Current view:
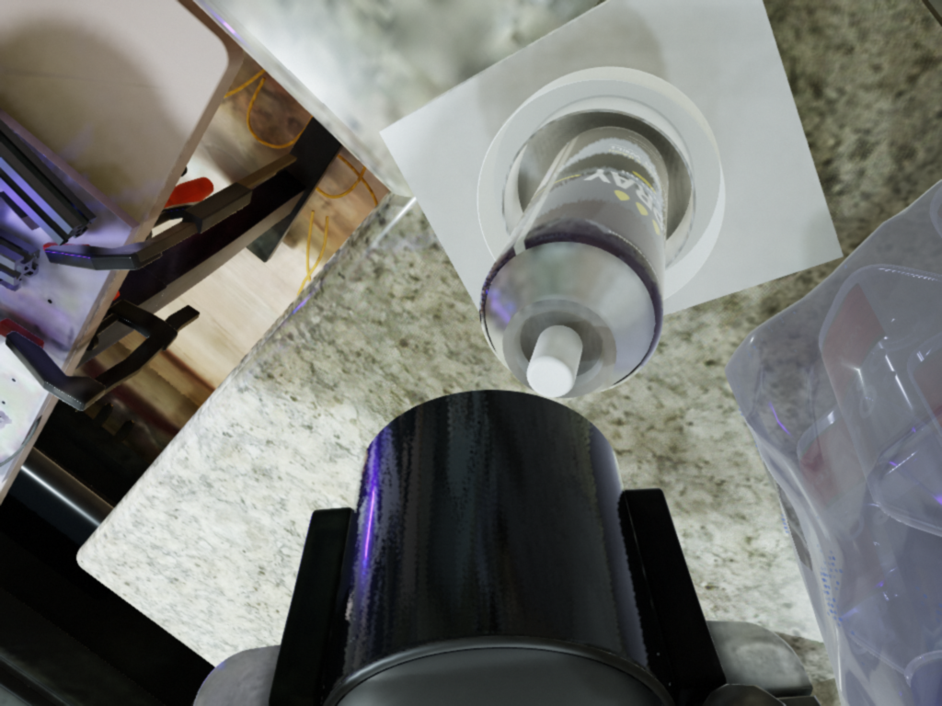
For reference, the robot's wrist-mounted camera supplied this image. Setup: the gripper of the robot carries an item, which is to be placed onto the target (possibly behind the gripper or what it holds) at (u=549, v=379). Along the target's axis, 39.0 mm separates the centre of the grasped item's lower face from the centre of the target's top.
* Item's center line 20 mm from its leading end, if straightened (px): (461, 566)
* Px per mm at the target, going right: 4.1
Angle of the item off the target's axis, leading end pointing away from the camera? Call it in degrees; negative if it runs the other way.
-1
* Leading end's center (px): (488, 490)
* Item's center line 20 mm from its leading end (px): (491, 575)
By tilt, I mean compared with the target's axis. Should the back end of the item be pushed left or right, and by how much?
Left, 16°
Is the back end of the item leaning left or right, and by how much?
Right, 16°
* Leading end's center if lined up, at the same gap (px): (518, 485)
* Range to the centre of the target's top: 16.4 cm
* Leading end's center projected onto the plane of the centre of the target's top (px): (525, 384)
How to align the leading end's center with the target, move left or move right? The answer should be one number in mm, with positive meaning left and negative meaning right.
-5
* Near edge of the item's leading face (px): (519, 391)
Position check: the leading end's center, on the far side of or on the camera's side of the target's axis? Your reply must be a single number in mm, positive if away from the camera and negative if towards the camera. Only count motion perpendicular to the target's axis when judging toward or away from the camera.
4
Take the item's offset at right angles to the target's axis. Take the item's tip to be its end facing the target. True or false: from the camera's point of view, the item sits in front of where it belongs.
False
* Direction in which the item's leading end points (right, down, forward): [0.00, -0.59, 0.81]
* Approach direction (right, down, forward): [0.26, -0.50, 0.83]
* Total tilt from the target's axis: 16°
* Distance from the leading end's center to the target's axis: 6 mm
